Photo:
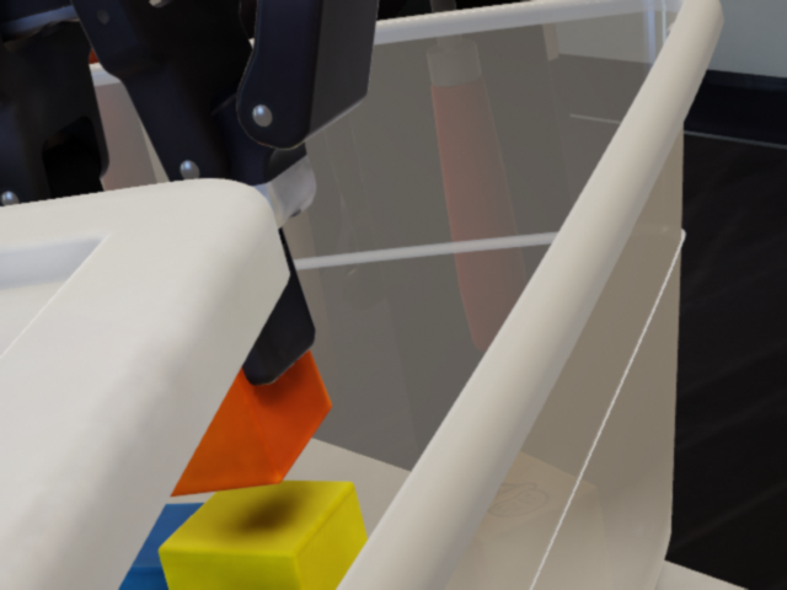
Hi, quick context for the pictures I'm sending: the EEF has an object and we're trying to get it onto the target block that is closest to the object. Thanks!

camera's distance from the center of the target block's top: 39.9 cm
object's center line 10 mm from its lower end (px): (228, 409)
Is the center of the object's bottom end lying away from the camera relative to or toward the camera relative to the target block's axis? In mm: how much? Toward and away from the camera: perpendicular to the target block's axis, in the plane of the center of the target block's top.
away, 0.1 mm
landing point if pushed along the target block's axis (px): (258, 511)
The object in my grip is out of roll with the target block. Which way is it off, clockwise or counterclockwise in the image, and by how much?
Counterclockwise, by 4°.
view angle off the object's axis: 66°
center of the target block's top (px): (257, 512)
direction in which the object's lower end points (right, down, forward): [0.31, 0.88, 0.36]
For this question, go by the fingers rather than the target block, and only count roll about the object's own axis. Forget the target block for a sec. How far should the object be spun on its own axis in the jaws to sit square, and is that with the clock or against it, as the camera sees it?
5 degrees with the clock
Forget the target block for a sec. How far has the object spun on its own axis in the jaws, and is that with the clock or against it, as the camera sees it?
5 degrees against the clock
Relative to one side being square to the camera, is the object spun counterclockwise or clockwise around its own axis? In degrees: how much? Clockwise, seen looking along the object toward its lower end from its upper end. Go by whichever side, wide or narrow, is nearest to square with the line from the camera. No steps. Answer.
clockwise, 32°
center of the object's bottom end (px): (245, 452)
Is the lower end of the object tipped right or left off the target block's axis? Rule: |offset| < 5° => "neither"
right
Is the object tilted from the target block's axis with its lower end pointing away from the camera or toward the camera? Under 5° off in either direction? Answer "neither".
neither
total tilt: 8°
